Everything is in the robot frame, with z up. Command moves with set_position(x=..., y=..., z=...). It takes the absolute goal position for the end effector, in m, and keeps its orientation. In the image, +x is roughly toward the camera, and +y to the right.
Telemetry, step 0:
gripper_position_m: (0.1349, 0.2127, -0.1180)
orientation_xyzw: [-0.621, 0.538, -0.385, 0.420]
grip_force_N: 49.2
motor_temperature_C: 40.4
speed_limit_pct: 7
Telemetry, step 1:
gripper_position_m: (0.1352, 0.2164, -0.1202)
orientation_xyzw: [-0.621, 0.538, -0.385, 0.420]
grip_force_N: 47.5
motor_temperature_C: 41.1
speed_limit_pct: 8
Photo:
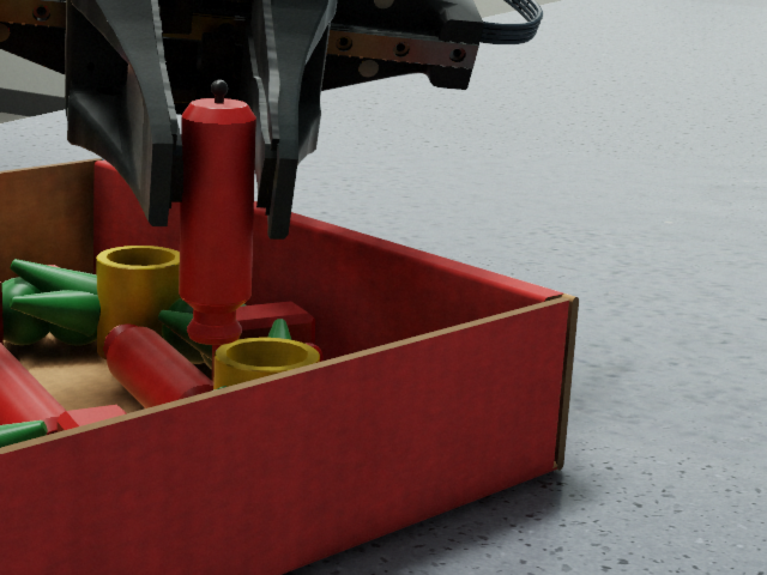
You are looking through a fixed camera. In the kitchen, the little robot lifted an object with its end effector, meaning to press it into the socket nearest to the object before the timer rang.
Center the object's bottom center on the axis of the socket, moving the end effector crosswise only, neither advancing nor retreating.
set_position(x=0.1308, y=0.2284, z=-0.1202)
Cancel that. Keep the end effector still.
set_position(x=0.1352, y=0.2164, z=-0.1202)
